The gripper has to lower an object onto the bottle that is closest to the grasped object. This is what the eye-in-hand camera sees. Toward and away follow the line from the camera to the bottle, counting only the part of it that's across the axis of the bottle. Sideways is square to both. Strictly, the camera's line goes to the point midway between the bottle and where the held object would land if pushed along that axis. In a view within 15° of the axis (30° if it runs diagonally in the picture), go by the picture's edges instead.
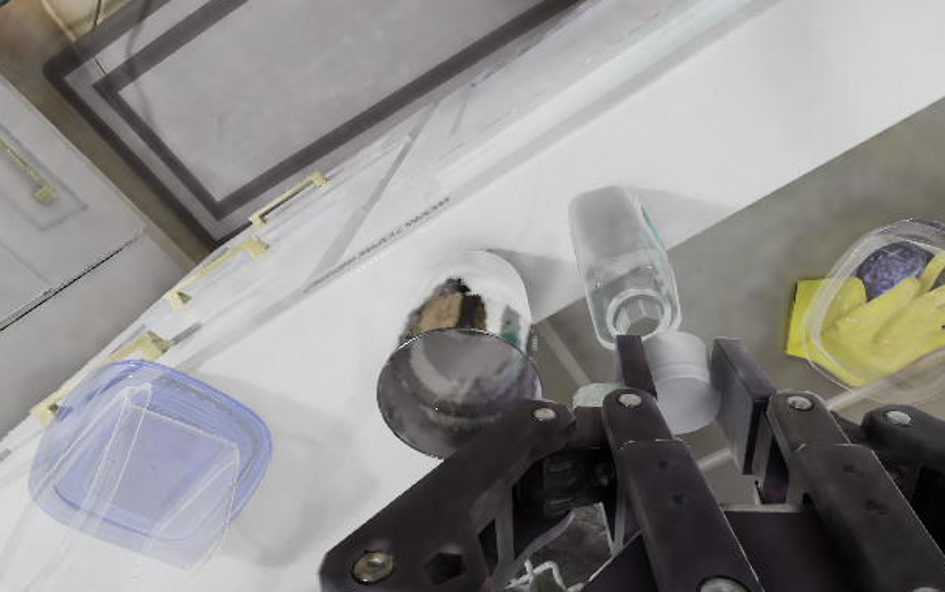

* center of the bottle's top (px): (645, 335)
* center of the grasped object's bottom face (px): (669, 360)
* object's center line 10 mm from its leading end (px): (674, 384)
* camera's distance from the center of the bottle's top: 21.0 cm
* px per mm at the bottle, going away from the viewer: 2.4
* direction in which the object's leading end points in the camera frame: [0.02, -0.63, 0.77]
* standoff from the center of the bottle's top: 33 mm
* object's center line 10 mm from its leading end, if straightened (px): (677, 379)
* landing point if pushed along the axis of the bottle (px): (647, 308)
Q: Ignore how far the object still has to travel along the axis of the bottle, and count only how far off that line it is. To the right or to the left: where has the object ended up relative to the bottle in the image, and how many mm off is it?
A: To the right, 4 mm
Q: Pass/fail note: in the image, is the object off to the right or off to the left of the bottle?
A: Off to the right
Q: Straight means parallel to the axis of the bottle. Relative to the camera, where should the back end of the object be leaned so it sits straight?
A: Toward the camera
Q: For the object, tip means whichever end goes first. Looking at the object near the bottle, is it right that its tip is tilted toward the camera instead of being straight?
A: Yes
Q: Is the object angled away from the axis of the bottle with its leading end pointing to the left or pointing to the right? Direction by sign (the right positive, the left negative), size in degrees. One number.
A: 8
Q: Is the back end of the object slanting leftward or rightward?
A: It slants leftward.
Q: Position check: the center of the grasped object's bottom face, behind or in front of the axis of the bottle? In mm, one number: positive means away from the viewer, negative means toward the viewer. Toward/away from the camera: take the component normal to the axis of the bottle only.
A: -10
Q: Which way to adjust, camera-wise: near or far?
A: Far.
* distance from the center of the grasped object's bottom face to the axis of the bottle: 11 mm
